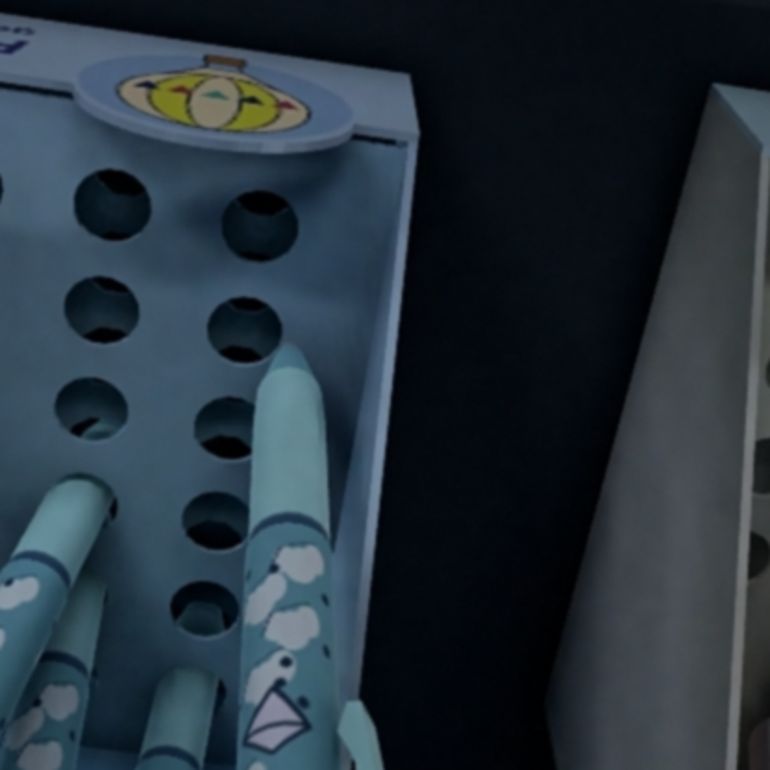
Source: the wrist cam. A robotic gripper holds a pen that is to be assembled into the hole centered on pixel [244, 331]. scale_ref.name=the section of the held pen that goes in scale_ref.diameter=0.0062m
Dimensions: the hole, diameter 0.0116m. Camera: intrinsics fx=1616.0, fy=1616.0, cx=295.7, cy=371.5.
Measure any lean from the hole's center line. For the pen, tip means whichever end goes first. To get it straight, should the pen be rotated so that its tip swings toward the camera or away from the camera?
Away from the camera
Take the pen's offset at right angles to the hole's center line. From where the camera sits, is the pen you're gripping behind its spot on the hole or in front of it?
Behind
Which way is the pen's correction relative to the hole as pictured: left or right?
Left
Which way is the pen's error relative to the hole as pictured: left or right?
Right
